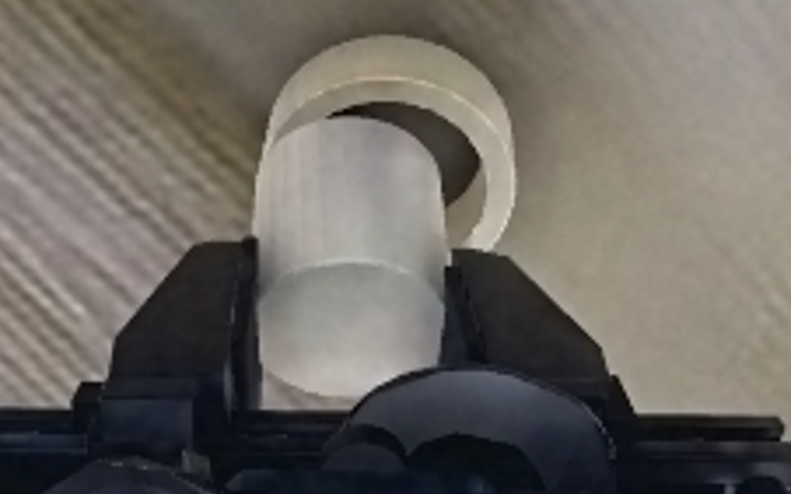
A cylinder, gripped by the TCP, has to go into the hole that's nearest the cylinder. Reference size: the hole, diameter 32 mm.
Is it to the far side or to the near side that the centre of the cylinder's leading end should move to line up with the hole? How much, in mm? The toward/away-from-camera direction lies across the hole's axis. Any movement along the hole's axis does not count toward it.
far side, 2.9 mm

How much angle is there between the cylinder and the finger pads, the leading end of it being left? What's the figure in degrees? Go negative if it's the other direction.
0

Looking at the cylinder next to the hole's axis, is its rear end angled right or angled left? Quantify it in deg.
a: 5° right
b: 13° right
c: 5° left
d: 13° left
a

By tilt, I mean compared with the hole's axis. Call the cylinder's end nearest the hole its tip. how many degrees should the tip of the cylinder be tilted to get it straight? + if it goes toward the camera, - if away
-9°

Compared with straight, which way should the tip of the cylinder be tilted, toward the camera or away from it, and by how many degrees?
Away from the camera, 9°
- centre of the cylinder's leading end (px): (348, 188)
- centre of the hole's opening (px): (385, 191)
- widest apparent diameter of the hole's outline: 201 px
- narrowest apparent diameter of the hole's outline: 168 px
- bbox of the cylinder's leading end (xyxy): [256, 116, 440, 253]
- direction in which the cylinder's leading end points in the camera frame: [0.02, -0.67, 0.74]
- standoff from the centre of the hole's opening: 4.5 mm
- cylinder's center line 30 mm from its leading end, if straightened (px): (335, 305)
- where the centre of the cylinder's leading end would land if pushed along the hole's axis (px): (349, 172)
